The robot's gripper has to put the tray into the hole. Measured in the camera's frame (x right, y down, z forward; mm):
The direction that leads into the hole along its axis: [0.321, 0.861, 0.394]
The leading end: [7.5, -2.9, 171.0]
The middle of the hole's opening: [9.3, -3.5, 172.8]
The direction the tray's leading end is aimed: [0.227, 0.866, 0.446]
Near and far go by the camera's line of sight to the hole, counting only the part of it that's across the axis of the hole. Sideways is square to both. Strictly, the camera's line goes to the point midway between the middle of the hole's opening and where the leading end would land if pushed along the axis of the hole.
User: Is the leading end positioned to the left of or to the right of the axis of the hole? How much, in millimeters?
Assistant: Left, 1.8 mm
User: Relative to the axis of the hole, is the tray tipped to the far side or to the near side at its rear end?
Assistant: Near side
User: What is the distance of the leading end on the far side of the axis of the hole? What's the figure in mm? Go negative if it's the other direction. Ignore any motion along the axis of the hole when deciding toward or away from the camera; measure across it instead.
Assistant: -1.8
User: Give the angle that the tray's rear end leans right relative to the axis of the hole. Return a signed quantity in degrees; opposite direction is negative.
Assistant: 5
